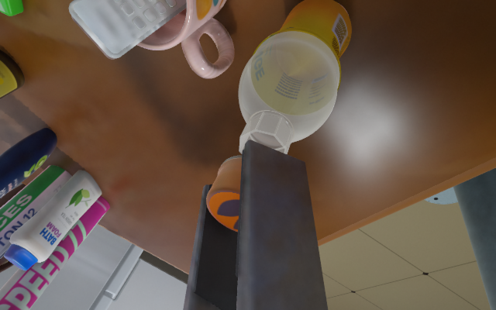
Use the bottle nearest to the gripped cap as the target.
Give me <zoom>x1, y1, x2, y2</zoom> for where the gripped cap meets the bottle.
<zoom>190, 110, 350, 270</zoom>
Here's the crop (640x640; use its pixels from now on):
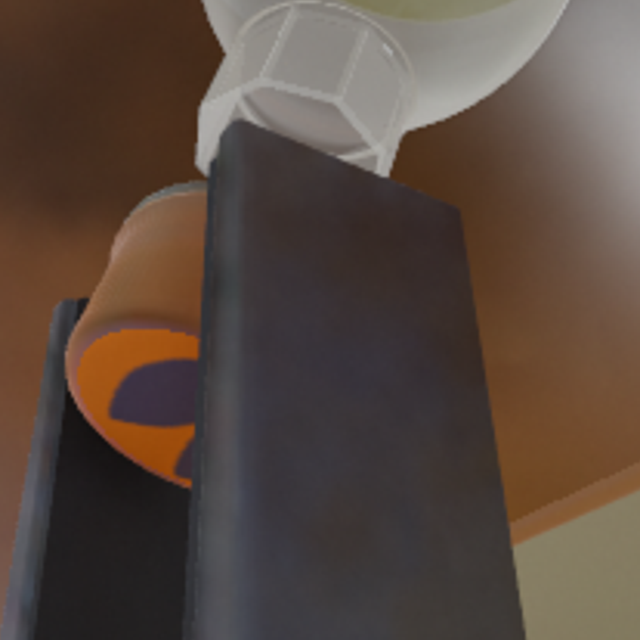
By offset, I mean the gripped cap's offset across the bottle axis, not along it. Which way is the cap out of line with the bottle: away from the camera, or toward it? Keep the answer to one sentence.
It is out of line toward the camera.
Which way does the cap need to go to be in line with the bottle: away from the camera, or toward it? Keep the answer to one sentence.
It needs to go away from the camera.
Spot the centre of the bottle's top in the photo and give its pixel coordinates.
(289, 161)
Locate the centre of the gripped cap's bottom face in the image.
(249, 287)
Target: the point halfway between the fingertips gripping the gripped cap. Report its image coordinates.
(241, 267)
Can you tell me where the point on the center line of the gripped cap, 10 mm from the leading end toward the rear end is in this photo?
(221, 348)
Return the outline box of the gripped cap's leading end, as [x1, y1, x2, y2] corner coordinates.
[120, 179, 387, 382]
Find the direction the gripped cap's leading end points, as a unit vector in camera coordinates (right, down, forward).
[0.33, -0.64, 0.70]
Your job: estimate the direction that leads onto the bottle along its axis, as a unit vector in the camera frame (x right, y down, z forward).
[0.29, -0.66, 0.70]
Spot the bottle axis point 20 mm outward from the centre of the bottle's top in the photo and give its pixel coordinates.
(248, 265)
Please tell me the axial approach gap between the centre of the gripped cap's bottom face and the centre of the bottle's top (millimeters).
24.8
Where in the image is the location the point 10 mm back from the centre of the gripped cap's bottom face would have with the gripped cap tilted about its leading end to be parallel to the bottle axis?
(225, 350)
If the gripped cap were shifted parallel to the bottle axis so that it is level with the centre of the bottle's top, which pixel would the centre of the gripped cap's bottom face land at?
(300, 155)
